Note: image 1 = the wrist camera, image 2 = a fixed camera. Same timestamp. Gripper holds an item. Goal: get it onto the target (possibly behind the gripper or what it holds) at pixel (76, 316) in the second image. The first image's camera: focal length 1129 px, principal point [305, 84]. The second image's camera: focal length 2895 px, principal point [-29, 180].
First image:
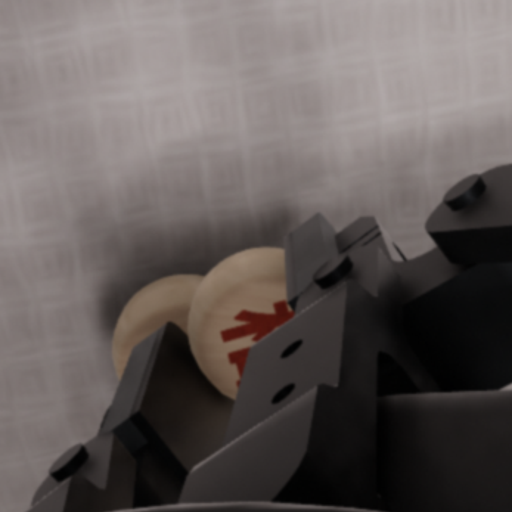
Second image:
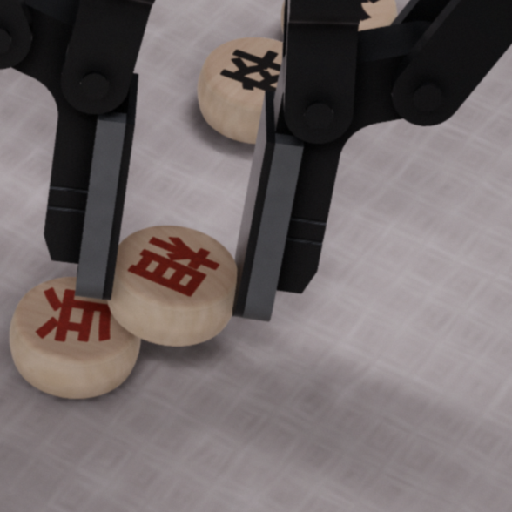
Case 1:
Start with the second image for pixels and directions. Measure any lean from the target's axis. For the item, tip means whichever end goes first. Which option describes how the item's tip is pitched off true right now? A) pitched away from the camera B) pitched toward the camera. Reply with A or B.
B
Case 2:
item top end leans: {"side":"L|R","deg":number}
{"side":"R","deg":3}
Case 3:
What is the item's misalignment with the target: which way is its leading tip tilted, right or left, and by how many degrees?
Left, 3 degrees
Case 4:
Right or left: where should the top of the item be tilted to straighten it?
left
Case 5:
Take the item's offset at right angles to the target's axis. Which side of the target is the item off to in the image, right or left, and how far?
Right, 16.9 mm
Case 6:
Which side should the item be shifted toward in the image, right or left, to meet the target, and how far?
Left, 16.9 mm
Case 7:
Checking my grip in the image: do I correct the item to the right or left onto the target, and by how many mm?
Left, 16.9 mm
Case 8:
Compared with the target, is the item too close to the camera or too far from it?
Too far
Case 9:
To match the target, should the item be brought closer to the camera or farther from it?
Closer
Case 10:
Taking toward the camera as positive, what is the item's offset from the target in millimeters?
-2.1 mm
